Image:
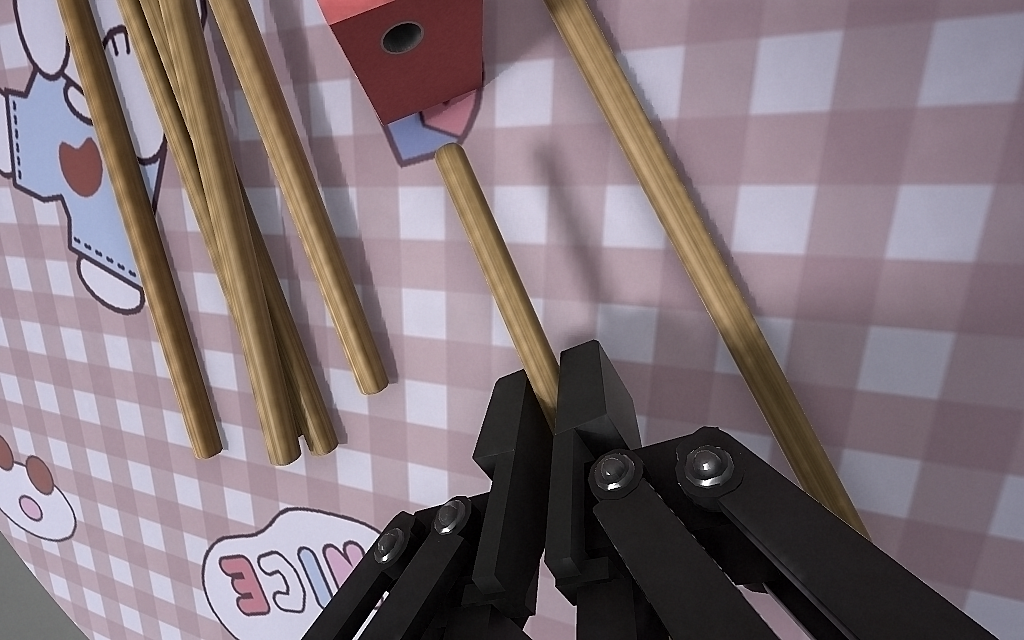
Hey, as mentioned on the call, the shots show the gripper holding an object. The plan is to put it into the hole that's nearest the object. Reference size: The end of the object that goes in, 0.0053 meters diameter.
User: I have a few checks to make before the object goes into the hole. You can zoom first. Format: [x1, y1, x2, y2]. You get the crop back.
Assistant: [180, 0, 610, 430]
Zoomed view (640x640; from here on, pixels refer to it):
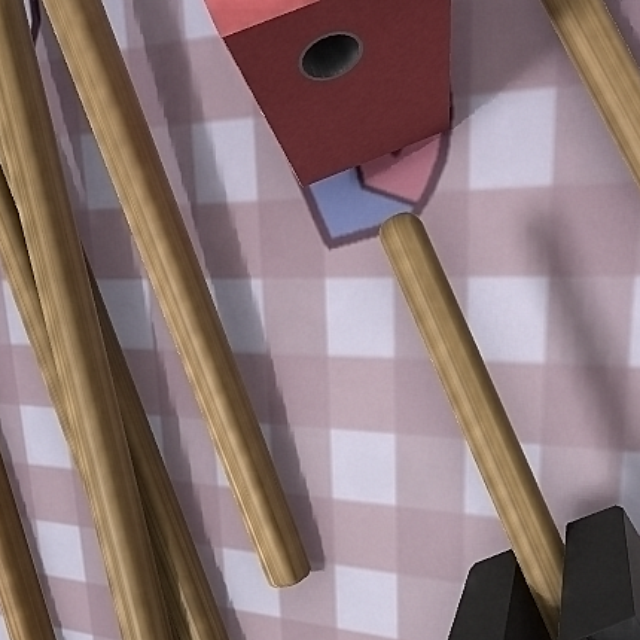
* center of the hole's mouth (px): (331, 57)
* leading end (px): (396, 220)
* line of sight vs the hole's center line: 58 deg
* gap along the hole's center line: 16.8 mm
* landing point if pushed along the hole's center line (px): (335, 76)
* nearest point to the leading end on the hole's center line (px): (395, 208)
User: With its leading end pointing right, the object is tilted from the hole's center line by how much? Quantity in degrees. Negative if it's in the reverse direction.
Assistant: 0
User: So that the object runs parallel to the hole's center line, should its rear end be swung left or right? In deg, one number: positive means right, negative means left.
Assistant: 0
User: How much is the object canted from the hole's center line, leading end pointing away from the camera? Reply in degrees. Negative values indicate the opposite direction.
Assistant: -1
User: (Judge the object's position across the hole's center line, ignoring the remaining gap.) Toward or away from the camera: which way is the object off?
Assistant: Away from the camera
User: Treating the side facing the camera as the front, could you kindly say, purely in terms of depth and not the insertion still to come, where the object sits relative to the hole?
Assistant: Behind it
